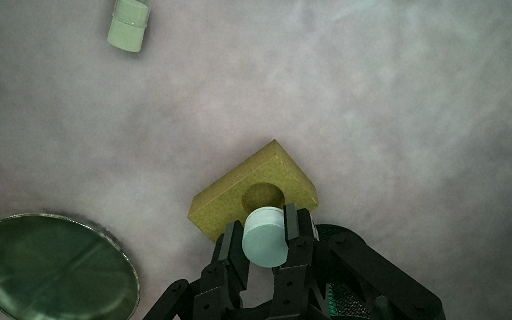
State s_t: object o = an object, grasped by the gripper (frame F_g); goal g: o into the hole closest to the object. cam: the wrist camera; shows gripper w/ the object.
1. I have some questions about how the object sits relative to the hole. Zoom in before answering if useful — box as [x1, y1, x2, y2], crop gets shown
[220, 160, 340, 280]
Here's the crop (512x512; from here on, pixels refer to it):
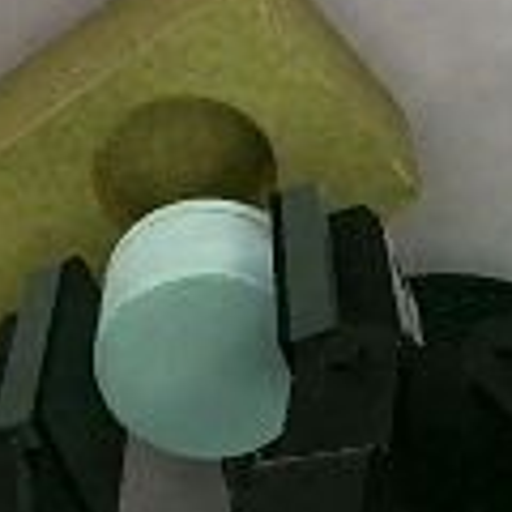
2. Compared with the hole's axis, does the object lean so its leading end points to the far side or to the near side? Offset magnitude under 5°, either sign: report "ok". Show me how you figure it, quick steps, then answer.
Leading end at x=209, y=293
10 mm back along its center line: x=206, y=330
If it were straight, that would be at x=210, y=338
The difference has a component of 7.6 px to the near side
At about 5.93 px/mm, that's 7.6 / 5.93 = 1.3 mm
Its tail end leans asin(1.3 / 10) = 7° that way, so its leading end points to the far side
Answer: far side
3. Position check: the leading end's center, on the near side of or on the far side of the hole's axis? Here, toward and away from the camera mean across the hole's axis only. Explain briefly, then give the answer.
Leading end at x=209, y=293, hole at x=184, y=175
Gap along the axis ≈ 35.3 mm
Pushed straight in, it lands at x=208, y=159
Its miss has a component of 17.0 px to the near side
Scale that way ≈ 5.25 px/mm
Offset = 17.0 / 5.25 = 3.2 mm
Answer: near side
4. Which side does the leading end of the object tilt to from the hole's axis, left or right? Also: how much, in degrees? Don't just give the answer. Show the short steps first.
Leading end at x=209, y=293
10 mm back along its center line: x=206, y=330
If it were straight, that would be at x=210, y=338
The difference has a component of 3.6 px left
At about 7.41 px/mm, that's 3.6 / 7.41 = 0.5 mm
Its tail end leans asin(0.5 / 10) = 3° that way, so its leading end points right
Answer: right, 3°
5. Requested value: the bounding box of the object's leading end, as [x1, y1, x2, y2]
[105, 198, 315, 384]
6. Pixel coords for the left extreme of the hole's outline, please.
x=90, y=175
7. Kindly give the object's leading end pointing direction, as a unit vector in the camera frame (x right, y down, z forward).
[0.07, -0.33, 0.94]
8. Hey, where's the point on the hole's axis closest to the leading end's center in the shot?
x=182, y=311
